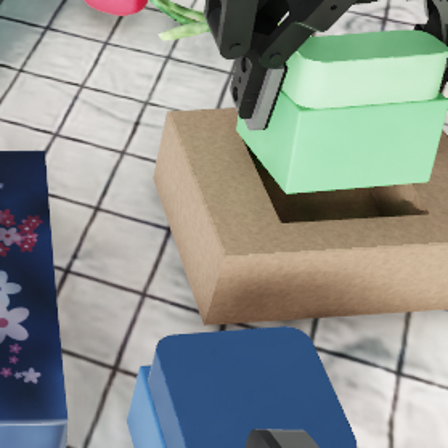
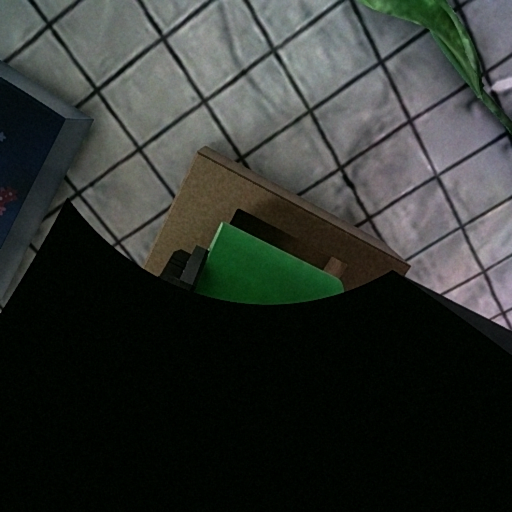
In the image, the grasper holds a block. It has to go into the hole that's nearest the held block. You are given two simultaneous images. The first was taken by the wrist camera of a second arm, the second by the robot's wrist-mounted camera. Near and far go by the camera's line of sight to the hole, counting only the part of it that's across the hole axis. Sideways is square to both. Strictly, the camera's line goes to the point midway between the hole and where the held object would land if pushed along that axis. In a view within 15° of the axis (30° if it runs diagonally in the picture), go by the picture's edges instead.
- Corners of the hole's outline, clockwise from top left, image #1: (236, 126), (372, 119), (430, 214), (280, 223)
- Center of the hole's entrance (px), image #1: (329, 168)
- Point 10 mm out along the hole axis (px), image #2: (264, 296)
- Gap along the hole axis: 12.8 mm
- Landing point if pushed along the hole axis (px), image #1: (319, 176)
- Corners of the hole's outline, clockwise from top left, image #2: (237, 207), (348, 265), (286, 359), (182, 312)
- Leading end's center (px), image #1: (327, 154)

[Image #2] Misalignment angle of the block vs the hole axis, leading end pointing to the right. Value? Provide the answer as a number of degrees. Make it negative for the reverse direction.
-6

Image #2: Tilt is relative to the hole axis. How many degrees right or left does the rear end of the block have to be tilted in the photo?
6° left.
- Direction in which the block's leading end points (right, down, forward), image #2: [-0.12, -0.11, 0.99]

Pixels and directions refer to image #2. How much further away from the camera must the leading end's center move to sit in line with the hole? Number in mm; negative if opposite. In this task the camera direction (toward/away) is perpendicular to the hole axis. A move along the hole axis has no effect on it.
-0.9

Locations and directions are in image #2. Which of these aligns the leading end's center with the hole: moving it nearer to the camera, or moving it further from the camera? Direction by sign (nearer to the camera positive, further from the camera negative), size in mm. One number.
0.9
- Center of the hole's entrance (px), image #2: (264, 289)
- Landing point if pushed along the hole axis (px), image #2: (249, 291)
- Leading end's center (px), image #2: (249, 301)

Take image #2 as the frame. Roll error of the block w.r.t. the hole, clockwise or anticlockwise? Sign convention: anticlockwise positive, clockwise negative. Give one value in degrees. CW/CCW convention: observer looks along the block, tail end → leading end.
1

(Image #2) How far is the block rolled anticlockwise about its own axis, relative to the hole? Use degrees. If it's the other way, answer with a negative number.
1

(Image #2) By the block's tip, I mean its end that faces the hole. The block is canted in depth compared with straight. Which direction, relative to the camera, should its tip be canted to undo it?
Toward the camera
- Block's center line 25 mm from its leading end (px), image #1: (337, 103)
